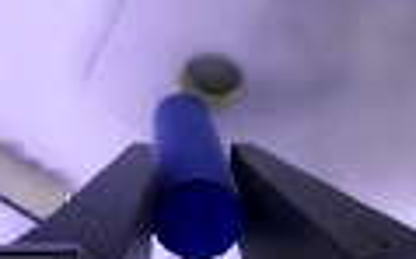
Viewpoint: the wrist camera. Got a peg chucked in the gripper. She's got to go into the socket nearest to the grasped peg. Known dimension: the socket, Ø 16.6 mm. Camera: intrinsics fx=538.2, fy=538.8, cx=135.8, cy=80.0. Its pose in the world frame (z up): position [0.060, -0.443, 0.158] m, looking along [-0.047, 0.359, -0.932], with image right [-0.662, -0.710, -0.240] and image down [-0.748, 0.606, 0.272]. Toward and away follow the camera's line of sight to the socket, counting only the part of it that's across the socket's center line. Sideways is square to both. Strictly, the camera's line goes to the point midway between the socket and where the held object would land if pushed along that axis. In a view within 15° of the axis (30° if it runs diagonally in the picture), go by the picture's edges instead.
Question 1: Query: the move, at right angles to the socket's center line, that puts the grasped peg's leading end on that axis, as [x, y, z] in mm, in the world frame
[2.1, -10.2, 0.0]

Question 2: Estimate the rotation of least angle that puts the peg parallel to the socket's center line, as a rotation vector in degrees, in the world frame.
[-9, 8, 0]

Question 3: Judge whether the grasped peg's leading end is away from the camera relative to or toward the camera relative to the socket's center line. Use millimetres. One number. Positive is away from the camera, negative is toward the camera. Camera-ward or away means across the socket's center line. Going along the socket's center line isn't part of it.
10

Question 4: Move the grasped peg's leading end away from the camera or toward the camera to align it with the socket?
Toward

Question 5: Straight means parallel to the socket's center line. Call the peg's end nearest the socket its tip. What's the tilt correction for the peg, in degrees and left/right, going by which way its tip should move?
12° right

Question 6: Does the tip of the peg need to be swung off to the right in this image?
Yes.

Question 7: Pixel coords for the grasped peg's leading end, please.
[182, 121]

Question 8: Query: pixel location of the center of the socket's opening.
[210, 82]

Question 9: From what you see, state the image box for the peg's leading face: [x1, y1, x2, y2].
[151, 92, 212, 149]

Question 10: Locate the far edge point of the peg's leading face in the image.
[171, 147]

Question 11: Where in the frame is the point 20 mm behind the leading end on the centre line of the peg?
[187, 152]

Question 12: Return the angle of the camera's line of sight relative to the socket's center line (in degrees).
17°

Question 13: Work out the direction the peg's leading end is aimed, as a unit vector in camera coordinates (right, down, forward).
[0.03, -0.28, 0.96]

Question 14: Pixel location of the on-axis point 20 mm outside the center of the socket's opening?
[200, 105]

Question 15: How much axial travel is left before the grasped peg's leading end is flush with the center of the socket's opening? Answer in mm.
Unclear from this far: about 0 to 15 mm. A closer look would settle it.

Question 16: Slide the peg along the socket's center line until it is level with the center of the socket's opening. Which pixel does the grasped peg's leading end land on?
[187, 110]

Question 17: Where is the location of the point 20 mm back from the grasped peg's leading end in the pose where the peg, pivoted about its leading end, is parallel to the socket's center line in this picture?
[168, 151]
